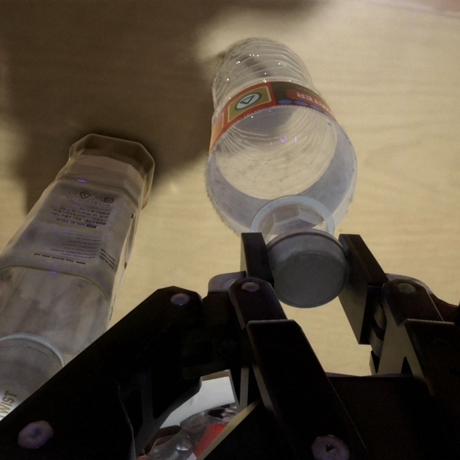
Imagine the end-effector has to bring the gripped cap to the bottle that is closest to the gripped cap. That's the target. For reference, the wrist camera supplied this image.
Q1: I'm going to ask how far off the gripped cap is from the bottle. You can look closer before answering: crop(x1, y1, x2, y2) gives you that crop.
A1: crop(200, 150, 360, 310)
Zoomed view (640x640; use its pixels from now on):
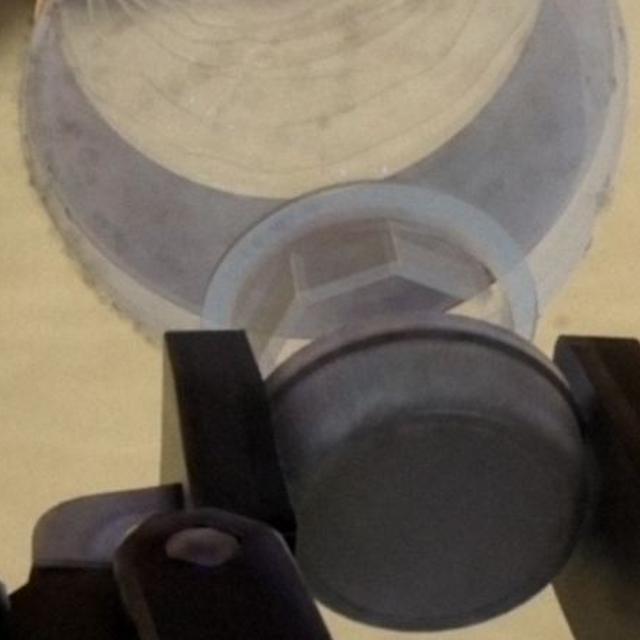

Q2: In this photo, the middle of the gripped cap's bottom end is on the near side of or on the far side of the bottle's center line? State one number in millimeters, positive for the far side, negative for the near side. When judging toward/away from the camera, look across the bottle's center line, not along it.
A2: +2.2

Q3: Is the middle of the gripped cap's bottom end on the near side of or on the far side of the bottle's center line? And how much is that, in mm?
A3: far side, 2.2 mm

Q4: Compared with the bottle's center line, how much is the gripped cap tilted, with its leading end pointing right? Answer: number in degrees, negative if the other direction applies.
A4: -1

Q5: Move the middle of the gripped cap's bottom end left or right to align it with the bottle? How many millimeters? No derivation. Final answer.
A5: left, 0.4 mm

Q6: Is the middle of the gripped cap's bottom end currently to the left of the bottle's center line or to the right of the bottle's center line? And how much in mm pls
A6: right, 0.4 mm

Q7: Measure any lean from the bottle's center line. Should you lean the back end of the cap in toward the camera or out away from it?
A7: away

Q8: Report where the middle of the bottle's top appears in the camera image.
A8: (386,377)

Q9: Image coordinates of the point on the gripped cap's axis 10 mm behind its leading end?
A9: (423,515)

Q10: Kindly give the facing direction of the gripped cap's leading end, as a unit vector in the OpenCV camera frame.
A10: [-0.01, -0.52, 0.85]

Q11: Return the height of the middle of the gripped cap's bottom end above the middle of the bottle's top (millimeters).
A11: 7.5 mm

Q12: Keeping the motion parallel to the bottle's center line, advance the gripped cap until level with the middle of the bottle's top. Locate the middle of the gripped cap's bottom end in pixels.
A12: (395,395)
